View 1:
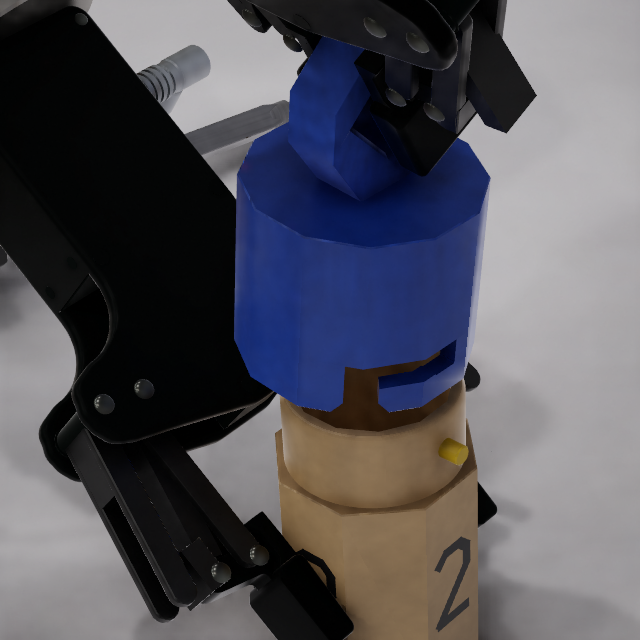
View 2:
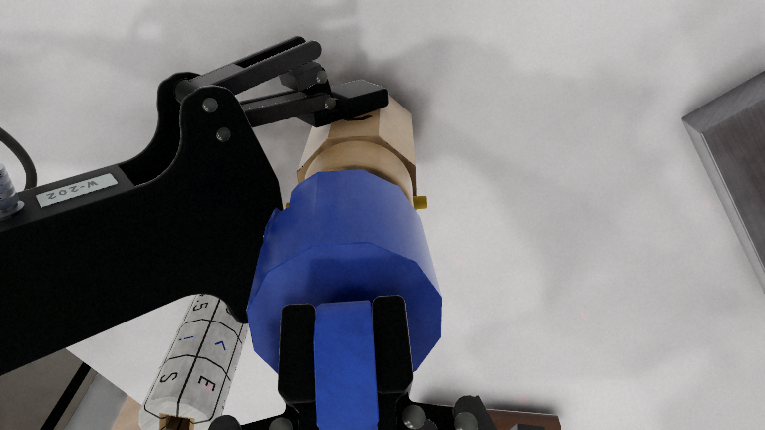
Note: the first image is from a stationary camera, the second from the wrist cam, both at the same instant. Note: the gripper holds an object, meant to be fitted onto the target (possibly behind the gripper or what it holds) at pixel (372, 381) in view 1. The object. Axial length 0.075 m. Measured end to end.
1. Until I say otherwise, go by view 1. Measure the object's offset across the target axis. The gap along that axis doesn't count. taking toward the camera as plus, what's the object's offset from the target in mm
-0.6 mm

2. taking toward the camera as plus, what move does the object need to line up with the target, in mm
+0.6 mm

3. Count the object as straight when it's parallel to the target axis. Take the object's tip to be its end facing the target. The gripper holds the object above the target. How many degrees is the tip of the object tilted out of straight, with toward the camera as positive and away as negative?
-2°

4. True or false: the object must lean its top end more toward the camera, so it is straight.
False

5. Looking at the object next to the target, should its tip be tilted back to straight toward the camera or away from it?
Its tip should be tilted back toward the camera.

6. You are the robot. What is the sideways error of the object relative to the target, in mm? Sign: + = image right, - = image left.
-3.4 mm

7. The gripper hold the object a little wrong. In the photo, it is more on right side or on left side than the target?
Left side

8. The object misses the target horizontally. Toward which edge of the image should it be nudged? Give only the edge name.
right

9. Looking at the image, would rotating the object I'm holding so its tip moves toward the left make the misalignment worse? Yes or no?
Yes

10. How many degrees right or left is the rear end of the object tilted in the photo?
5° right.
